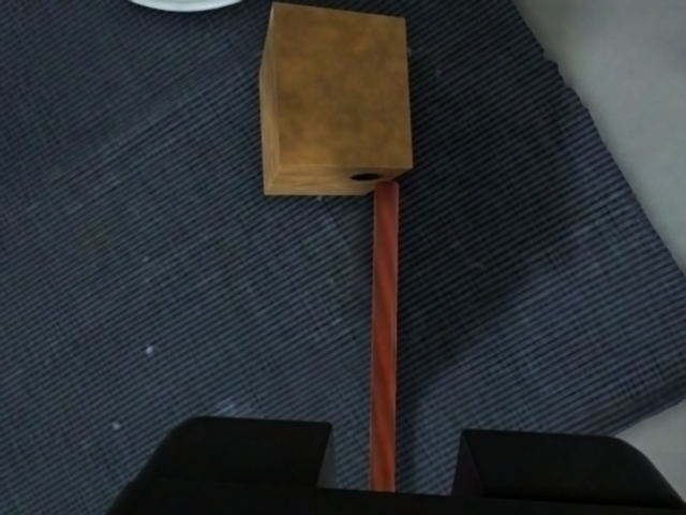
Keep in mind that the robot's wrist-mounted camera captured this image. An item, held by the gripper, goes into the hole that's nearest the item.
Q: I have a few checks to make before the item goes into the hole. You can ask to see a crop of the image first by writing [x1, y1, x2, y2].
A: [350, 140, 460, 250]
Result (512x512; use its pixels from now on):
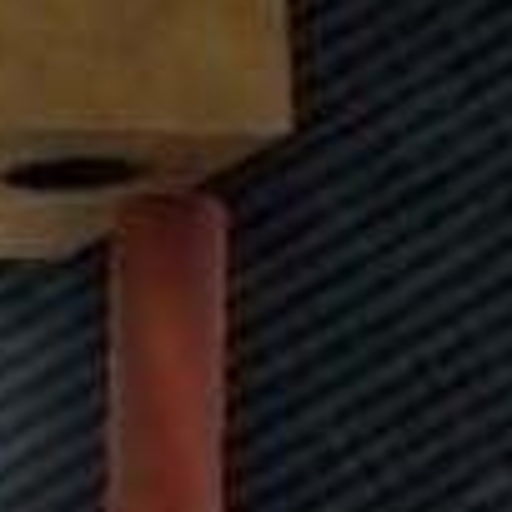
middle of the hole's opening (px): (74, 175)
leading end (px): (169, 206)
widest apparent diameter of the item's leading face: 110 px
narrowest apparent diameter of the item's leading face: 30 px
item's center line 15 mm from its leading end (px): (165, 401)
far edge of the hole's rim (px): (76, 189)
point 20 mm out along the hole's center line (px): (87, 438)
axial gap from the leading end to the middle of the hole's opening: 2.7 mm
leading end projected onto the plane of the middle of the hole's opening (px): (167, 170)
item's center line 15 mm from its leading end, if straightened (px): (179, 403)
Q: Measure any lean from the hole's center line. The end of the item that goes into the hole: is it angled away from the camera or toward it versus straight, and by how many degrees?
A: Away from the camera, 5°
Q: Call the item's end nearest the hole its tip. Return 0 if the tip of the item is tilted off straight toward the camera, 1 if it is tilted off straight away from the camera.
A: 1
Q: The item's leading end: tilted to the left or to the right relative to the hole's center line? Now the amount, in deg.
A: right, 4 deg
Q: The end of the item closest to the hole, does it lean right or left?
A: It leans right.
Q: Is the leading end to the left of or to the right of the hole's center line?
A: right
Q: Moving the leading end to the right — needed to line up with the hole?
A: no
